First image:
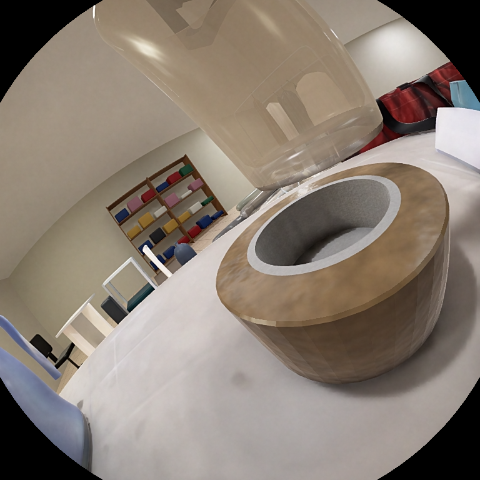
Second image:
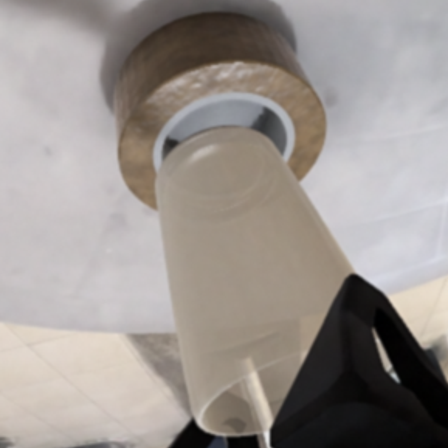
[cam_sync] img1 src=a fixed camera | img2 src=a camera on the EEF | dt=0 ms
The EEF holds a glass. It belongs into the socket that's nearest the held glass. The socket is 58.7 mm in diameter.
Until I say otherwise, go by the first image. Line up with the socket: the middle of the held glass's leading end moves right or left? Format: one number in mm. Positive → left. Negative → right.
10.9
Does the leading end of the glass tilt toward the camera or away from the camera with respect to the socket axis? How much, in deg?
Away, 3°
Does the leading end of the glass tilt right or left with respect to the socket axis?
Right
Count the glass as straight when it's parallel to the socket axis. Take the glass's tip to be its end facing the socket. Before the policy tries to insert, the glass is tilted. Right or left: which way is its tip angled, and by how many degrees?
Right, 2 degrees
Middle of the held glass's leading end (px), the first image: (318, 153)
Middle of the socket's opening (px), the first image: (318, 213)
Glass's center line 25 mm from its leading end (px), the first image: (279, 95)
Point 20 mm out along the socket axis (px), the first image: (294, 168)
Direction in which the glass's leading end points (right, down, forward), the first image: [0.59, 0.74, 0.33]
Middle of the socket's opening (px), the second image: (225, 151)
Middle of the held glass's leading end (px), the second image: (216, 172)
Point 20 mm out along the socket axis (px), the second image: (234, 181)
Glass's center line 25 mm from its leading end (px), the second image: (233, 216)
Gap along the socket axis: 20.7 mm
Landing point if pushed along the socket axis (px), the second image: (208, 140)
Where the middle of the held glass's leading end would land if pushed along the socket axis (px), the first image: (342, 201)
